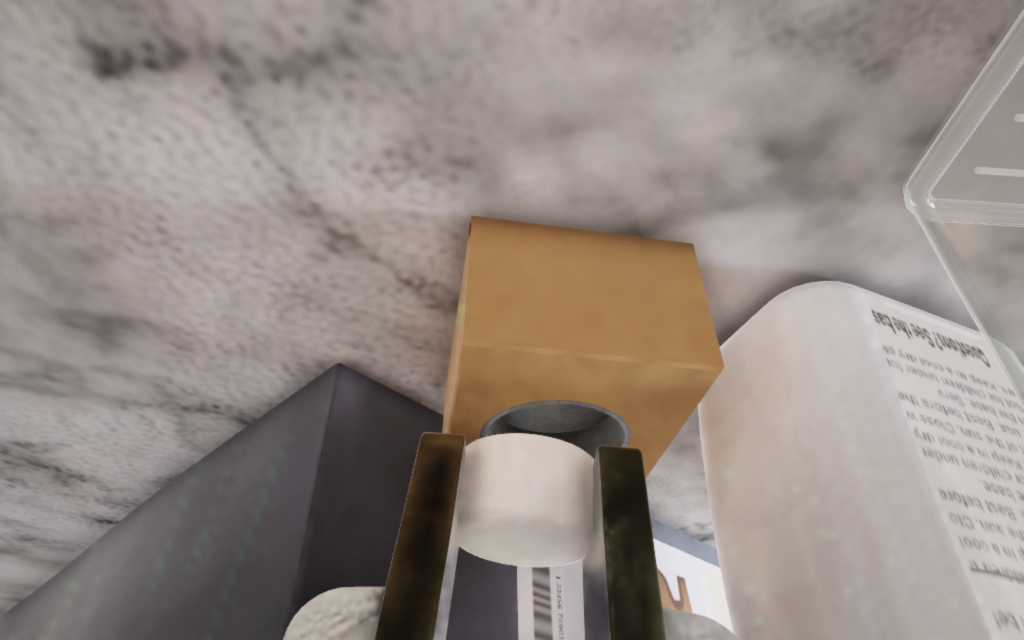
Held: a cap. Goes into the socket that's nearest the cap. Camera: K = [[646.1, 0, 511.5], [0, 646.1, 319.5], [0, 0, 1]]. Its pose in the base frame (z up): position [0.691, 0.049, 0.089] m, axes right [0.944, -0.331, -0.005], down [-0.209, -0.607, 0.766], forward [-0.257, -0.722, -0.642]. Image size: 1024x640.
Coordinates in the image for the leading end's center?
(528, 466)
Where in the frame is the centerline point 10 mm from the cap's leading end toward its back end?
(524, 521)
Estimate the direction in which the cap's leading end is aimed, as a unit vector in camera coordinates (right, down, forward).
[0.09, -0.77, 0.64]
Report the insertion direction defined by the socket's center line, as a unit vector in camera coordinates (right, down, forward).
[0.01, -0.77, 0.64]
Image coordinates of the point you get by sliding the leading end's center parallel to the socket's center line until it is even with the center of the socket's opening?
(528, 434)
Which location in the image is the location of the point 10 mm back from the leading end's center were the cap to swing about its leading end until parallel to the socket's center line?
(529, 521)
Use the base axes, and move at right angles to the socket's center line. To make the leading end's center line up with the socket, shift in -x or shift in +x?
+x
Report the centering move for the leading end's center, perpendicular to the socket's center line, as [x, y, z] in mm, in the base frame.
[4.2, -3.4, 0.0]
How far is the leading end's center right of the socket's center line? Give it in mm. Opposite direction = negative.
-5.0
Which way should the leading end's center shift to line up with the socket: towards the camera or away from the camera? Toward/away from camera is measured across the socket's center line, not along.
away
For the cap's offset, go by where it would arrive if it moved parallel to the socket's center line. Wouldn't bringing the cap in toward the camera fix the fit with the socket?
No
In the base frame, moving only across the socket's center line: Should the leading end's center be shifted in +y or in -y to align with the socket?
-y
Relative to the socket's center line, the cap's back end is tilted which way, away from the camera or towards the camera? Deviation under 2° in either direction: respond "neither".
neither
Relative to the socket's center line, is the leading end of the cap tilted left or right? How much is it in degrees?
5° right
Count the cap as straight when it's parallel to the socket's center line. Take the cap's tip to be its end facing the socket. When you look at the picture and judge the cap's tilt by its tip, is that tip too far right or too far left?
The tip is too far right.
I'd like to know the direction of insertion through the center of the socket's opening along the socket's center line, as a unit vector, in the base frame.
[0.00, 0.00, -1.00]
